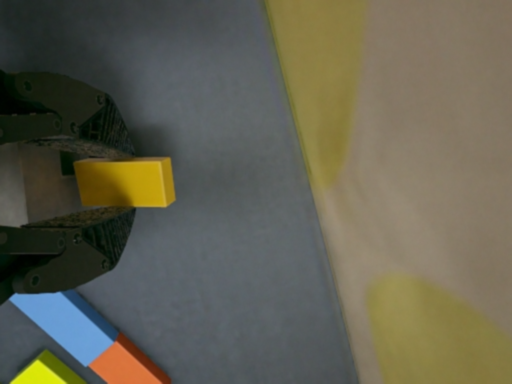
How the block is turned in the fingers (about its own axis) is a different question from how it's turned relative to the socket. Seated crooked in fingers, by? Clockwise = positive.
-14°
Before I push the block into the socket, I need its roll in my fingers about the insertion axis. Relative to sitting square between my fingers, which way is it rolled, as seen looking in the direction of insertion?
Counterclockwise
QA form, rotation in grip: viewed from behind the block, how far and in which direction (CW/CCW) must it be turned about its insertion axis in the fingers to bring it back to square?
14° CW
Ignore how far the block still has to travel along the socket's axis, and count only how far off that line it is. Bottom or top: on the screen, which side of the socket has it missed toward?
bottom
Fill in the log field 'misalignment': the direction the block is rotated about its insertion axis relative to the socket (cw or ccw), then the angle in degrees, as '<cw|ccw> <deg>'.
ccw 11
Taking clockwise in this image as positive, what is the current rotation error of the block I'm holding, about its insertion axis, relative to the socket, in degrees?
-11°
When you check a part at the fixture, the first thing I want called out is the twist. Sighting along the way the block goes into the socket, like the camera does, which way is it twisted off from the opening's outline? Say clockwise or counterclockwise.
counterclockwise
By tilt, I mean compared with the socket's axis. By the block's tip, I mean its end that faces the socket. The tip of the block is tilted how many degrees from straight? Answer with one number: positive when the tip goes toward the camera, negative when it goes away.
-7°
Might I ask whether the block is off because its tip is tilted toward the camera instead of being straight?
No
